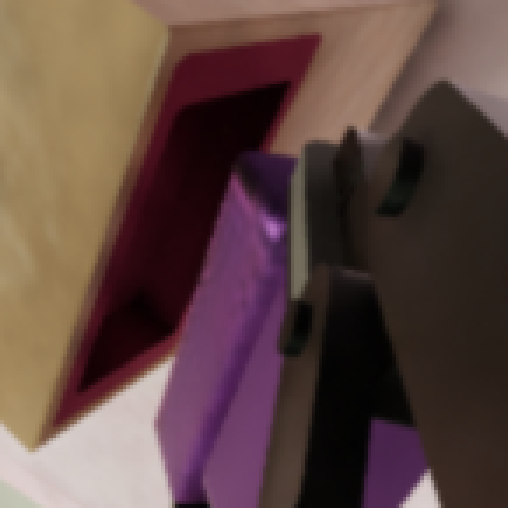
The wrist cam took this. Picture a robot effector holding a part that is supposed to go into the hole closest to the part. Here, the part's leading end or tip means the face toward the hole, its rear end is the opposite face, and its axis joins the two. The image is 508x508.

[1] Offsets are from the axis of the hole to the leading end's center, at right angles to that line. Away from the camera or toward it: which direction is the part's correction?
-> Toward the camera.

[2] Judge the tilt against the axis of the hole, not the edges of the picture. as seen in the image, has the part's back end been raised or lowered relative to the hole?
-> it's been lowered.

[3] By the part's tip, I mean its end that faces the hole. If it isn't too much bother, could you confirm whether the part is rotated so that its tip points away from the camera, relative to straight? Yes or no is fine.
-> Yes

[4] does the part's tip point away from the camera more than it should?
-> yes

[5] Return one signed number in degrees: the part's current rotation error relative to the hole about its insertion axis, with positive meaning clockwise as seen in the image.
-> -3

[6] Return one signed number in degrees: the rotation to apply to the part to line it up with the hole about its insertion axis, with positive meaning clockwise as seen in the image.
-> 3

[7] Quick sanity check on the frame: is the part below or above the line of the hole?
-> Above

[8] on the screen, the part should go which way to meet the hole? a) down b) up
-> a

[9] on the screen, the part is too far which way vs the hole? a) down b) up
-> b
